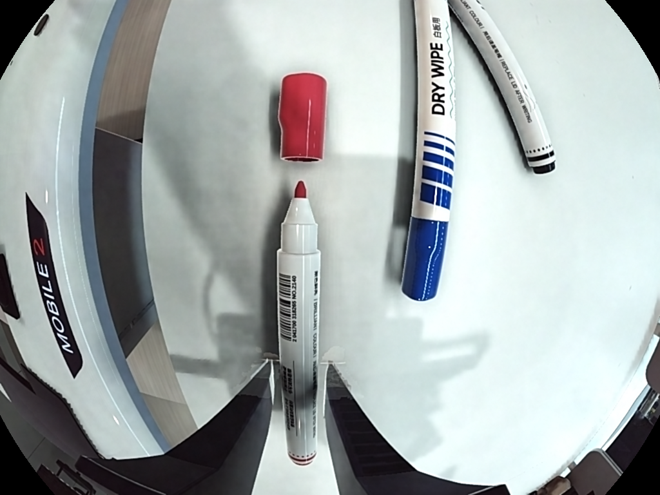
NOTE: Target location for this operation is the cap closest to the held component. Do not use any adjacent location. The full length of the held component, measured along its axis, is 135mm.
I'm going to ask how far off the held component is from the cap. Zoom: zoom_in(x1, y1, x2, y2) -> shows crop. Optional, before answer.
zoom_in(220, 120, 390, 290)
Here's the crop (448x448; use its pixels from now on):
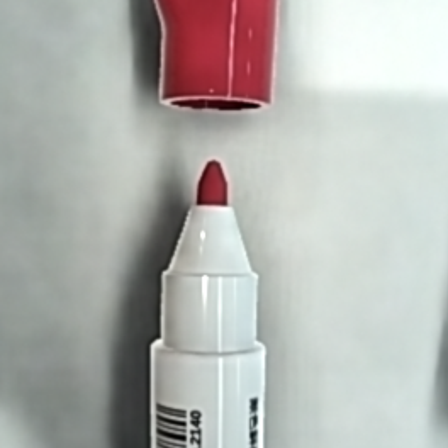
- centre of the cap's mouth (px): [215, 104]
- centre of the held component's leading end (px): [213, 159]
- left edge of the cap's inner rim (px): [169, 103]
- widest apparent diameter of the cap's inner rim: 91 px
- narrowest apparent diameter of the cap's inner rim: 11 px
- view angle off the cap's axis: 83 degrees
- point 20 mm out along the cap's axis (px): [209, 252]
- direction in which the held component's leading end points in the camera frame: [0.04, -0.99, -0.15]
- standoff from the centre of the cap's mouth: 7.7 mm
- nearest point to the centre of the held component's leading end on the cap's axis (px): [213, 161]
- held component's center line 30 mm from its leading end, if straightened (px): [207, 388]
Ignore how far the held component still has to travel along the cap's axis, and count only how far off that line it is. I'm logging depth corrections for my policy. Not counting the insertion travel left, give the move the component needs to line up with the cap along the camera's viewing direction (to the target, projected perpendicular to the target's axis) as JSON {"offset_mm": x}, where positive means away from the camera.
{"offset_mm": 4.7}
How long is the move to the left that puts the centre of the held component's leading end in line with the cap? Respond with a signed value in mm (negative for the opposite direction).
0.1
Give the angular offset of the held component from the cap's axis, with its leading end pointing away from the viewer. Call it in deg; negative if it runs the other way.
4
